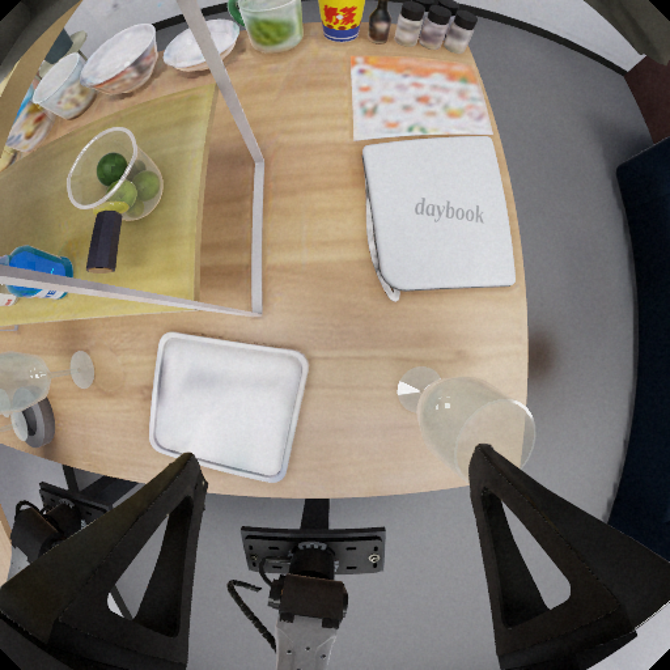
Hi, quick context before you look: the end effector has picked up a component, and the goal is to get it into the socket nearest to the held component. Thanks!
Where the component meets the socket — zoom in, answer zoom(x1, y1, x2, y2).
zoom(0, 340, 140, 480)
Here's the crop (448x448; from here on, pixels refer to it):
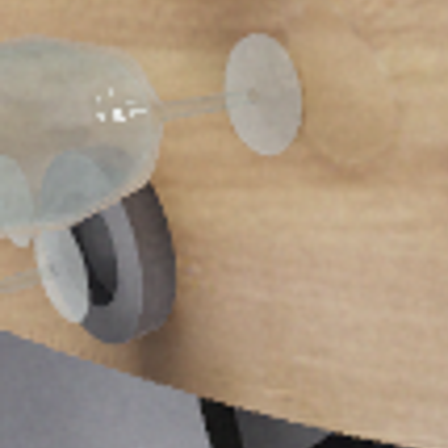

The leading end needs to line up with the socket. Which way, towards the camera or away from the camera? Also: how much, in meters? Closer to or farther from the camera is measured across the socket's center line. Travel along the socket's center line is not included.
Hard to tell from this view: somewhere between 0.0080 m towards and 0.0140 m away. A closer look or another angle would help.

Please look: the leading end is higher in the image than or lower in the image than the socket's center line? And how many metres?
Can't tell exactly from this view: somewhere between 0.0000 m and 0.0100 m lower. A closer look or another angle would help.

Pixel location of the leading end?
(60, 268)

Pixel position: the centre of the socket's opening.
(86, 249)

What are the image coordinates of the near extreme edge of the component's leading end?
(83, 261)

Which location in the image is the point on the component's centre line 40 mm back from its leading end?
(7, 285)

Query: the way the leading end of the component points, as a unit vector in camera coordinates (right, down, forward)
[0.02, -0.02, 1.00]

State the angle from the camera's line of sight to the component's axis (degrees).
61 deg

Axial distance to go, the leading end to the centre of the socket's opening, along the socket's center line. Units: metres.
Unclear at this size: probably 0.0000 to 0.0460 m. A closer look would settle it.

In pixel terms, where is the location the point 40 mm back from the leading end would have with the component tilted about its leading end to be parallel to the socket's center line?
(7, 285)

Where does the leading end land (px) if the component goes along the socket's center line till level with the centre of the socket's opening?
(91, 259)
